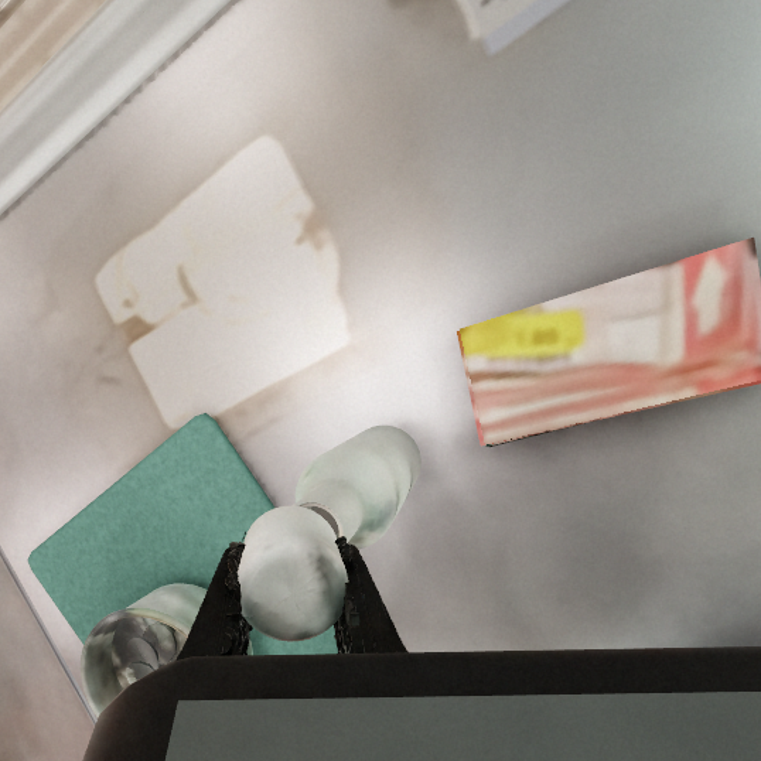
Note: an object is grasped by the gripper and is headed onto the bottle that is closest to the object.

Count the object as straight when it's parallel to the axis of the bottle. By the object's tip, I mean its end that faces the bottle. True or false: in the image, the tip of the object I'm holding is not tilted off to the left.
False
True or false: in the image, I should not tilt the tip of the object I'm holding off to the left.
True
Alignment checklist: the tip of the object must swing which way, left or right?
right
